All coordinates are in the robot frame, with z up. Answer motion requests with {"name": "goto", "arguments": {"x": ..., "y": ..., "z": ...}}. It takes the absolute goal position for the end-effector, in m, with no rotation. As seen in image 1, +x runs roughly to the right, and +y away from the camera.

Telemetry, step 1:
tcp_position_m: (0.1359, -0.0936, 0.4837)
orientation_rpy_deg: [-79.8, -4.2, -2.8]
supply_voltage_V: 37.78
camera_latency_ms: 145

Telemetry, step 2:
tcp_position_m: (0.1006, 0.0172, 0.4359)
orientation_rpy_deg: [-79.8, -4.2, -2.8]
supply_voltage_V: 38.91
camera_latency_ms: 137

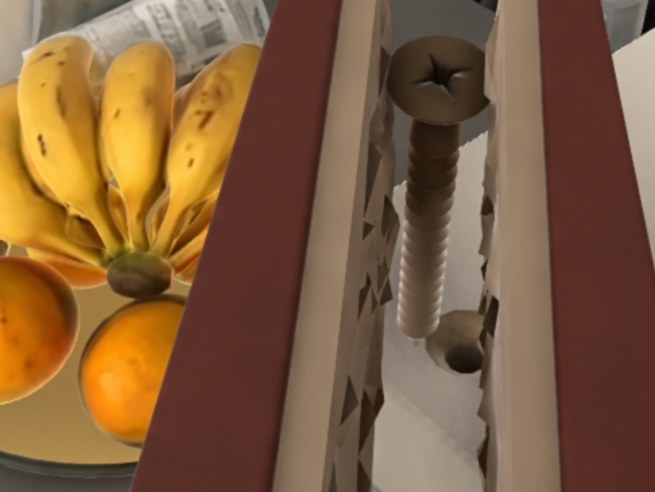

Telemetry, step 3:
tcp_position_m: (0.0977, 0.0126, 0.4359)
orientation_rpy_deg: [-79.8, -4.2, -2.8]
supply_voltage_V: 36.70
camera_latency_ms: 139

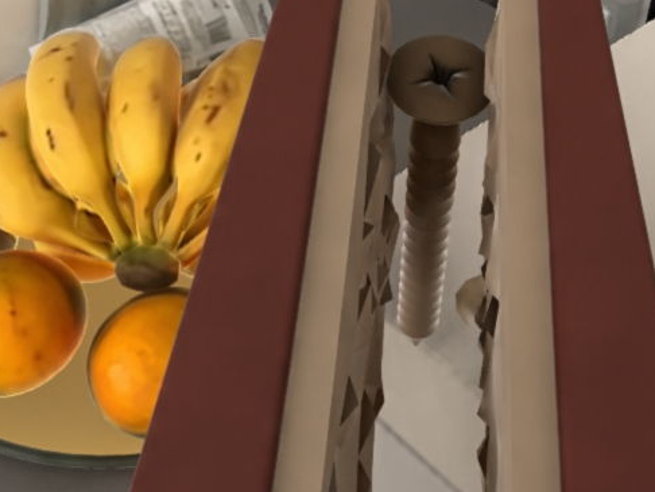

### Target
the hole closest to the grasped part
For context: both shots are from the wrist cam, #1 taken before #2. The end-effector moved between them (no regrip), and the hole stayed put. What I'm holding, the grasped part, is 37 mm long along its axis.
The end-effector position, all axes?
(0.0977, 0.0126, 0.4359)
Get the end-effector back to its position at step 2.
{"name": "goto", "arguments": {"x": 0.1006, "y": 0.0172, "z": 0.4359}}
